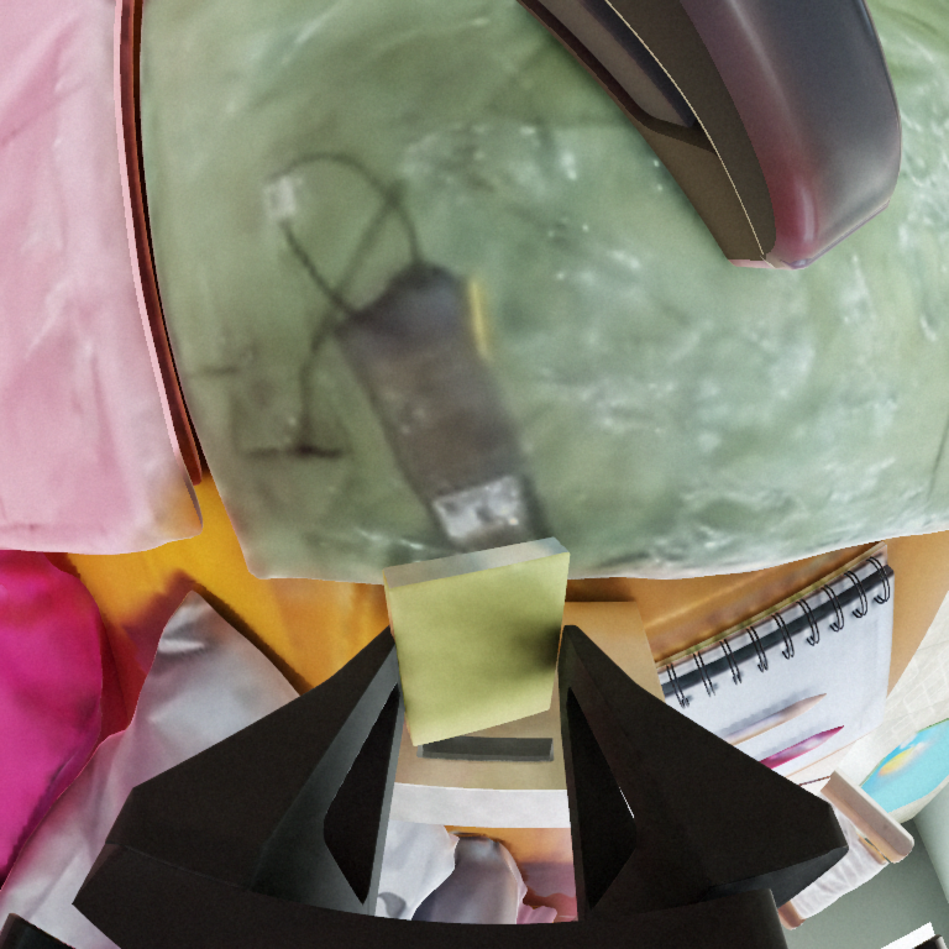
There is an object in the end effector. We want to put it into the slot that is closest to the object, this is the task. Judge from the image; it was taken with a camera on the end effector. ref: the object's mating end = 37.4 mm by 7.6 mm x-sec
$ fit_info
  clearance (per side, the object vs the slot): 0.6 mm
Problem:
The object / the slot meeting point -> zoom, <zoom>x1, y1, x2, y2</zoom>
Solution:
<zoom>310, 490, 650, 830</zoom>
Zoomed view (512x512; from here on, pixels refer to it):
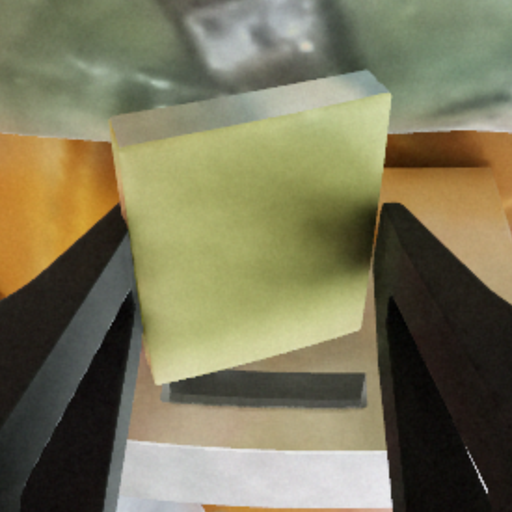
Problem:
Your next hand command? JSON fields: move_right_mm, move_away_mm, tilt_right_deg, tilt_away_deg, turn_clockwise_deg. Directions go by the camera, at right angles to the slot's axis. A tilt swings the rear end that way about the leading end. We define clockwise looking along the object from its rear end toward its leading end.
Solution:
{"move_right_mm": 1.6, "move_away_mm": 0.8, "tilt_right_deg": 0, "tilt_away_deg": -1, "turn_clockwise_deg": 23}
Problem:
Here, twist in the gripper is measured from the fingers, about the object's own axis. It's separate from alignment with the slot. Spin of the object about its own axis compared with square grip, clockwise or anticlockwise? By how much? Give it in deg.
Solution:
21° anticlockwise
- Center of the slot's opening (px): (264, 389)
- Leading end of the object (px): (255, 345)
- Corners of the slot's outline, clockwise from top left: (165, 365), (365, 372), (367, 409), (159, 402)
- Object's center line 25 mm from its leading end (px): (255, 246)
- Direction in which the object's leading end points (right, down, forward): [0.00, 0.92, 0.40]
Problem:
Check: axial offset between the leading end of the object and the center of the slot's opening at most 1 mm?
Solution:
No
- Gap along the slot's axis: 15.7 mm
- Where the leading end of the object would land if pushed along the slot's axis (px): (255, 393)
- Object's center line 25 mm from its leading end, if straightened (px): (254, 249)
